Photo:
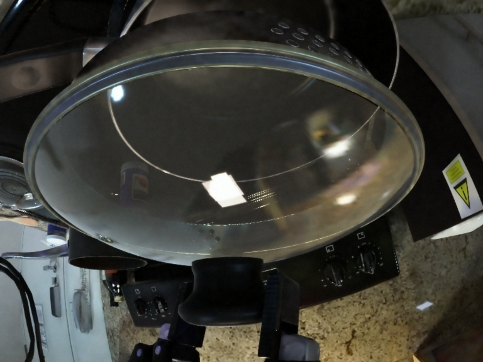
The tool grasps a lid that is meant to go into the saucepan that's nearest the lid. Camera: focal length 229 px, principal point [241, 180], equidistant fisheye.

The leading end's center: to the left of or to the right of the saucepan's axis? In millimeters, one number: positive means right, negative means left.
-40.6

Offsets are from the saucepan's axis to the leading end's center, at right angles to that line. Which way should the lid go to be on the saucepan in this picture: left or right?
right

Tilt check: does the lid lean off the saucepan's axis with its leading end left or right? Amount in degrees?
right, 8.5°

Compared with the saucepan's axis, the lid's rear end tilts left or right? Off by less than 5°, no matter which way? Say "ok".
left

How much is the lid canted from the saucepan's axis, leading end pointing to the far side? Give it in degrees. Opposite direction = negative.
2.3

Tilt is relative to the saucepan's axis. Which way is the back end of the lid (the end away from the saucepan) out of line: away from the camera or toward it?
Toward it

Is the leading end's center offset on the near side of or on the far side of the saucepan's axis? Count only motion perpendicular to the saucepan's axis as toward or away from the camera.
far side

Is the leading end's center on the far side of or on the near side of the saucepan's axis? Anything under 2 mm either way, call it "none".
far side
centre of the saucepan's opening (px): [270, 107]
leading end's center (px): [224, 176]
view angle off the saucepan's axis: 48.1°
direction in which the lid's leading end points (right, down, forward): [-0.06, -0.88, 0.47]
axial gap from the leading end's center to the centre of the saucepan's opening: 38.5 mm
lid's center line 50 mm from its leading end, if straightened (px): [241, 257]
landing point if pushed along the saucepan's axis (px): [215, 129]
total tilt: 8.8°
